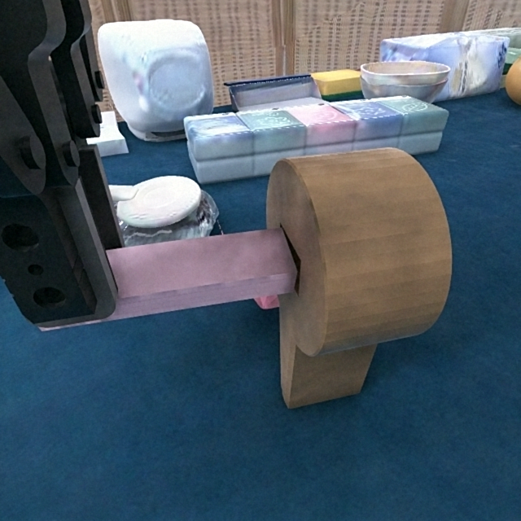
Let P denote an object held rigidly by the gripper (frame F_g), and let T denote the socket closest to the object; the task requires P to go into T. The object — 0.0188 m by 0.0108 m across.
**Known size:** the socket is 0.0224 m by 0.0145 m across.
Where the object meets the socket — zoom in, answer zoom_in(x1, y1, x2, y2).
zoom_in(70, 90, 350, 370)
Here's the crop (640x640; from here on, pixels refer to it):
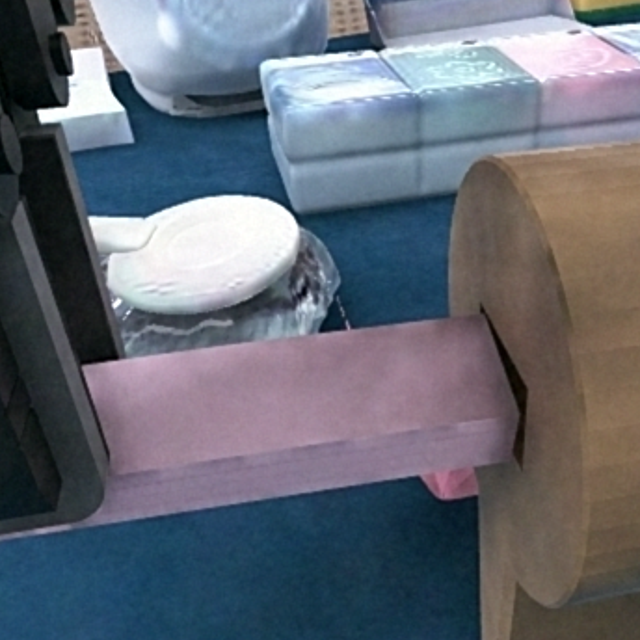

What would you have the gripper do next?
Turn the object 14° anticlockwise, as seen from its rear end. Then guide it straight in.

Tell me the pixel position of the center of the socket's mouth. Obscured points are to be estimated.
(500, 384)

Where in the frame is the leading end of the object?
(496, 386)

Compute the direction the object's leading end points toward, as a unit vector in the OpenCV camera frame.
[0.98, -0.13, 0.17]

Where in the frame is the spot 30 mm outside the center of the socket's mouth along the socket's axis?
(290, 416)

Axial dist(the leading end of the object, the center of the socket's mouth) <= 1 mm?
Yes

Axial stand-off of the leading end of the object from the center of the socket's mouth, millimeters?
0.5 mm

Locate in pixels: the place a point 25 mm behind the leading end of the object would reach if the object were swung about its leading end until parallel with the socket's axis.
(323, 412)

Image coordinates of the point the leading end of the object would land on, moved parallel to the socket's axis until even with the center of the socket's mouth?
(500, 385)
